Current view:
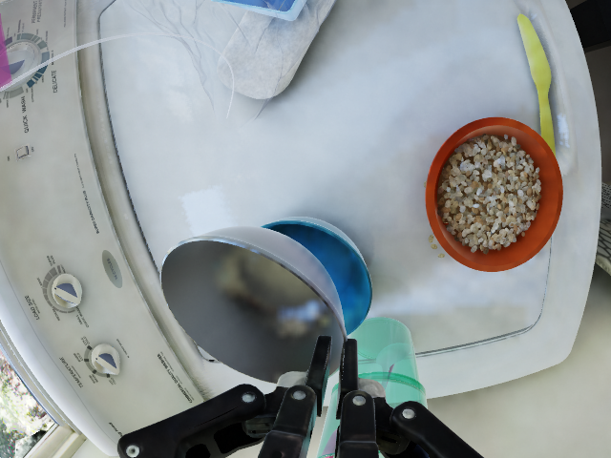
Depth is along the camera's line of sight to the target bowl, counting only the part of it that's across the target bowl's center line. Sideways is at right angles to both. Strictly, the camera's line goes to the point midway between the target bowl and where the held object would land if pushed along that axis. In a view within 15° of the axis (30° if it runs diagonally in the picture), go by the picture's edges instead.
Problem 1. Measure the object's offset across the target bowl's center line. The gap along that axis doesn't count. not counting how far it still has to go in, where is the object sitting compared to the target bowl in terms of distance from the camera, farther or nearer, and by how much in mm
nearer, 8 mm

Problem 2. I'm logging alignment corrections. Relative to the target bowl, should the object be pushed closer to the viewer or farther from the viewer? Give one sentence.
It should be pushed farther from the viewer.

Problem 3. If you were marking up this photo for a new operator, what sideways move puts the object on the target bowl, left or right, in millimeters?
Right, 20 mm

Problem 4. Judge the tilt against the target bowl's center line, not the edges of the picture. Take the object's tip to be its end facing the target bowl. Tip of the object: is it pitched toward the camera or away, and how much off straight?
Toward, 9°
